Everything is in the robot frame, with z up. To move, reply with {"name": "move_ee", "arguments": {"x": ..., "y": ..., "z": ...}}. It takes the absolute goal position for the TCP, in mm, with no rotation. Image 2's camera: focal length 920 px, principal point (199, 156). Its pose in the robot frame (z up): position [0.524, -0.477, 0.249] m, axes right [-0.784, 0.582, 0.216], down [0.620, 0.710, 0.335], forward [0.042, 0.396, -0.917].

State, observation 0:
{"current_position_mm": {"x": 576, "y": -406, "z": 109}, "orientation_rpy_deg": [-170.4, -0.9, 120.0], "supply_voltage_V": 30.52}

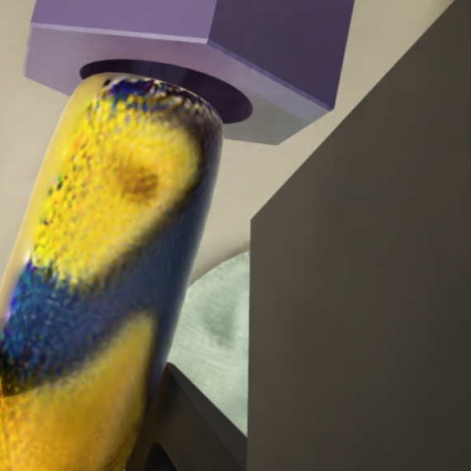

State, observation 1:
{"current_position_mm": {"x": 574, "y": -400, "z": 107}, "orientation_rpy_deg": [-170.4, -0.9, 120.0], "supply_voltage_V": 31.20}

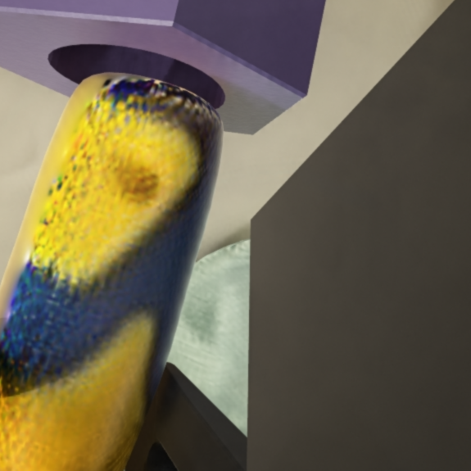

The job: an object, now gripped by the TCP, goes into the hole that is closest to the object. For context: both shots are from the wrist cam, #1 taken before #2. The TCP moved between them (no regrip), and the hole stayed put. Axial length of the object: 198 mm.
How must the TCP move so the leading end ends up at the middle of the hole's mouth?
{"name": "move_ee", "arguments": {"x": 576, "y": -402, "z": 102}}
